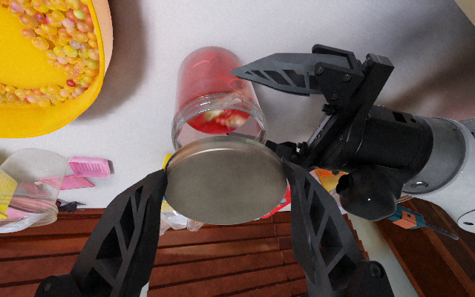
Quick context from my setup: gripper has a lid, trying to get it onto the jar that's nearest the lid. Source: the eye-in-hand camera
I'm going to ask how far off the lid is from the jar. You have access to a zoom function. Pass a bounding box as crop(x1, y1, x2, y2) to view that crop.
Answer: crop(80, 0, 320, 240)
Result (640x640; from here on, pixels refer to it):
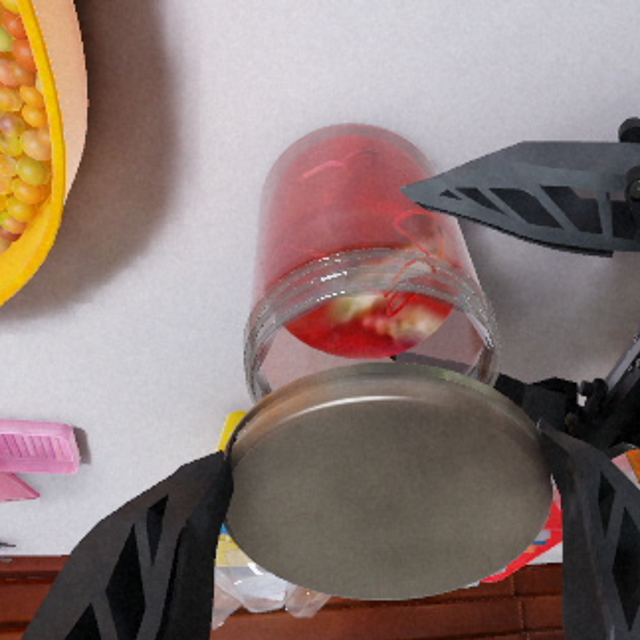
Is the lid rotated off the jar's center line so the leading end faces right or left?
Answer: Right
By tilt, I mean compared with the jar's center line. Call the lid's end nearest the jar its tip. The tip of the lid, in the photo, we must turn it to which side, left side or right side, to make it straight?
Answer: left
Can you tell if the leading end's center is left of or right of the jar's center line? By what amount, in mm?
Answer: Left, 1.2 mm
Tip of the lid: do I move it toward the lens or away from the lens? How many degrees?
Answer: Toward the lens, 13°
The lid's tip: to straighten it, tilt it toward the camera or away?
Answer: Toward, by 13°.
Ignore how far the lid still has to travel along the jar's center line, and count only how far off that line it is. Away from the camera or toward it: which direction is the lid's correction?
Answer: Away from the camera.
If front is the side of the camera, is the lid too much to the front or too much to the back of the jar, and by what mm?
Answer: Too much to the front, 4.7 mm.
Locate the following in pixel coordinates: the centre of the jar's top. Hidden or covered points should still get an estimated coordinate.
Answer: (378, 385)
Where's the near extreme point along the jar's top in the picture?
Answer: (366, 286)
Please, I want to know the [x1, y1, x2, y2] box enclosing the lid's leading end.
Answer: [222, 360, 547, 573]
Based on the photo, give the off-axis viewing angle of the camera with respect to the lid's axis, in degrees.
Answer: 51°
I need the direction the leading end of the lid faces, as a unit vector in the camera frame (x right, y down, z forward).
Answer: [-0.05, -0.64, 0.77]
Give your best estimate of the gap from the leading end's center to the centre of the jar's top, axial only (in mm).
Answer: 39.7 mm
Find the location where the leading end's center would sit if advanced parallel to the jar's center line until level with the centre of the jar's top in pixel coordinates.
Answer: (374, 376)
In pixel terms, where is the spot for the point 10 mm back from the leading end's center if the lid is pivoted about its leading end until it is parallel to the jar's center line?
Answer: (392, 525)
